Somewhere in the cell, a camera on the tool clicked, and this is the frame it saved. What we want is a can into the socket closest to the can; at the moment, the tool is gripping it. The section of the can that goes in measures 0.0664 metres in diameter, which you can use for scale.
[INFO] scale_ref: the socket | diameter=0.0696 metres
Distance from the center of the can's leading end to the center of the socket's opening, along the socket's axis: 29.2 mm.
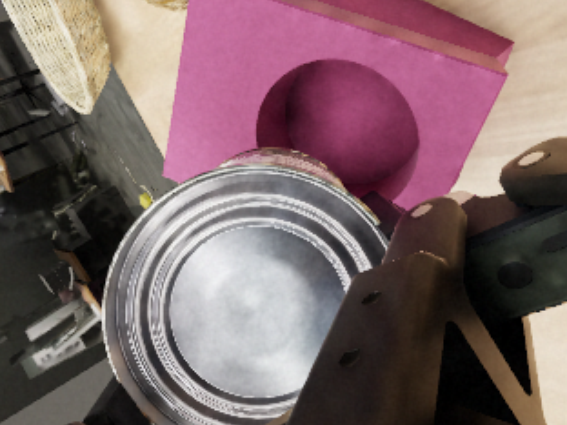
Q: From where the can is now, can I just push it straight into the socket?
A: No. Tilt the can's tail end 19° left and 17° down in the image, pivoting on its leading end. Move the can 16.1 mm right and 28.7 mm up in the image. Then slide it straight in.
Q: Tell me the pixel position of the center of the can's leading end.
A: (272, 231)
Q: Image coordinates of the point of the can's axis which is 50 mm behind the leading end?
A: (264, 277)
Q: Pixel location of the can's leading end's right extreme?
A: (356, 239)
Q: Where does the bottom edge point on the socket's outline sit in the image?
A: (329, 217)
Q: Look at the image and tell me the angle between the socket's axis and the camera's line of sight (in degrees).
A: 23°
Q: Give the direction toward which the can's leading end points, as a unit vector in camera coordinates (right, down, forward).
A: [-0.01, -0.07, 1.00]
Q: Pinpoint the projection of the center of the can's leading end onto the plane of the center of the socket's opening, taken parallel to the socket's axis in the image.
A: (295, 199)
